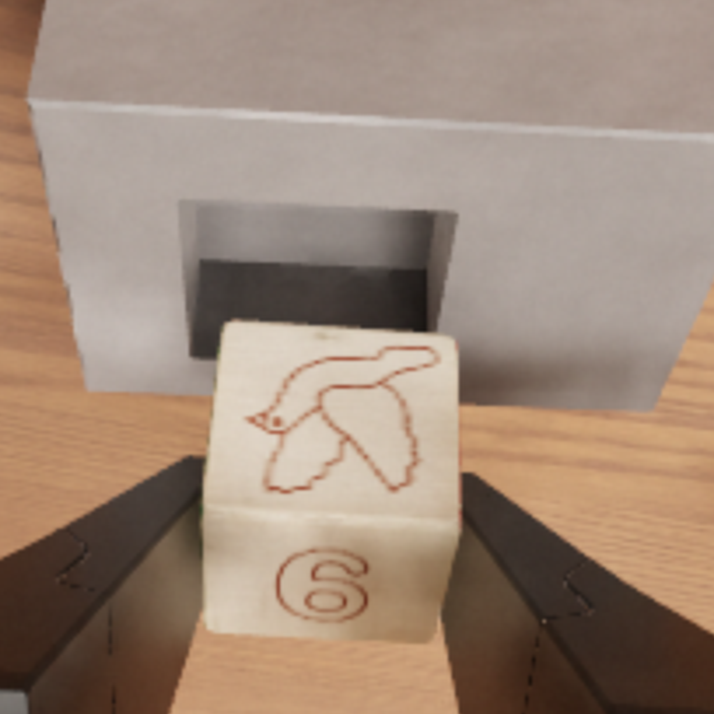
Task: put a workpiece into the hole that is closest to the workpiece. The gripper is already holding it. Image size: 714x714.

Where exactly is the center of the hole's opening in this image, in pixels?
[314, 290]
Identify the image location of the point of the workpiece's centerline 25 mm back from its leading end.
[326, 551]
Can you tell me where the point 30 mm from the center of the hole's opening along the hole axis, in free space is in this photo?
[308, 491]
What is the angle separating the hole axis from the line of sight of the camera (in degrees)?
52 degrees
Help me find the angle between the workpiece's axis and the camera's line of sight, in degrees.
52 degrees
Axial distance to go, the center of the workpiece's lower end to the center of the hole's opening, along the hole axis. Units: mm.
7.4 mm
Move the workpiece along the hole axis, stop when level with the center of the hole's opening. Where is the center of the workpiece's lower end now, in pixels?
[335, 349]
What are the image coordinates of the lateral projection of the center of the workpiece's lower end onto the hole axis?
[312, 336]
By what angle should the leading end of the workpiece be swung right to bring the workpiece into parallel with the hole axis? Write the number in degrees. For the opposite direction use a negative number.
-1
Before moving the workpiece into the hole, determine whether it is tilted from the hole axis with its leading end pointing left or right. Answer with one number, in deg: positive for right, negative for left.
1
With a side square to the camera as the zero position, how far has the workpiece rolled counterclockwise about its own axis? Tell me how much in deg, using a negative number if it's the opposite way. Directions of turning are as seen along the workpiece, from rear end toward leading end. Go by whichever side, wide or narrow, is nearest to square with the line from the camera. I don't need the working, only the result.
-1
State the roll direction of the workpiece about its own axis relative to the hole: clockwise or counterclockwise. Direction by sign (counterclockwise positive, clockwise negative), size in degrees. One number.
0
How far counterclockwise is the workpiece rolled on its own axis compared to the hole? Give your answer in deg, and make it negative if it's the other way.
0
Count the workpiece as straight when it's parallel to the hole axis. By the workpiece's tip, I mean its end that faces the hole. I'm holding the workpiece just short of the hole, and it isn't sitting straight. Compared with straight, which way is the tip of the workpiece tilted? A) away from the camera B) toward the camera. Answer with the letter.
A
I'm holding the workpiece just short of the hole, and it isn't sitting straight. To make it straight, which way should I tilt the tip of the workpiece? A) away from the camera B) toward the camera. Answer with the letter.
B
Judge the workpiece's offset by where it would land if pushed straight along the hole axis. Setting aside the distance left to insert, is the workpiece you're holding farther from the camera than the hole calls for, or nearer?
Farther
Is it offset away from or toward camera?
Away
